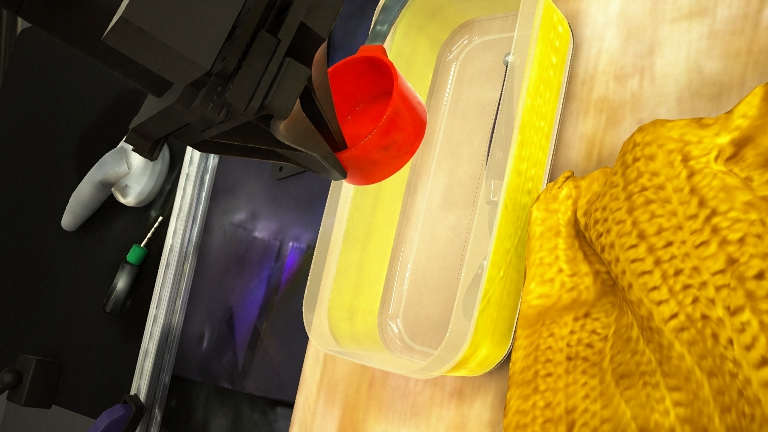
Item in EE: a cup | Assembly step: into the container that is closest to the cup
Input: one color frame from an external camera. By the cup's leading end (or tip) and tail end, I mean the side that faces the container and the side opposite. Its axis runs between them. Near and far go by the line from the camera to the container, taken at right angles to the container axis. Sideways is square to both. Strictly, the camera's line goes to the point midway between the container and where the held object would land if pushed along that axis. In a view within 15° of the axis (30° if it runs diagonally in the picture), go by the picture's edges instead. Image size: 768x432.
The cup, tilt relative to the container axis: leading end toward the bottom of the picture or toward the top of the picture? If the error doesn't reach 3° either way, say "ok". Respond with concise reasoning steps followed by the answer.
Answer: Leading end at (379, 137)
30 mm back along its center line: (347, 106)
If it were straight, that would be at (340, 117)
The difference has a component of 13.1 px toward the top of the picture
At about 2.01 px/mm, that's 13.1 / 2.01 = 6.5 mm
Its tail end leans asin(6.5 / 30) = 13° that way, so its leading end points toward the bottom of the picture
So: down
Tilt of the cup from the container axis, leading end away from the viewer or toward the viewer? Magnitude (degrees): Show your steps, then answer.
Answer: Leading end at (379, 137)
30 mm back along its center line: (347, 106)
If it were straight, that would be at (340, 117)
The difference has a component of 0.0 px toward the viewer
At about 1.27 px/mm, that's 0.0 / 1.27 = 0.0 mm
Its tail end leans asin(0.0 / 30) = 0° that way
So: 0°
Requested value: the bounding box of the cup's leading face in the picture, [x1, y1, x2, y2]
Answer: [334, 91, 428, 187]
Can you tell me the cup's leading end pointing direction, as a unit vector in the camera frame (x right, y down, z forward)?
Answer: [0.54, 0.45, 0.71]
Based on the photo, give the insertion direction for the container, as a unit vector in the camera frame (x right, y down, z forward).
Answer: [0.65, 0.26, 0.71]
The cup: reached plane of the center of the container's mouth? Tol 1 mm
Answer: no
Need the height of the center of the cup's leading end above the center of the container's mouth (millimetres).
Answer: 25.9
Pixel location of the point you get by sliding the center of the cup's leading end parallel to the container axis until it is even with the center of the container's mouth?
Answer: (410, 153)
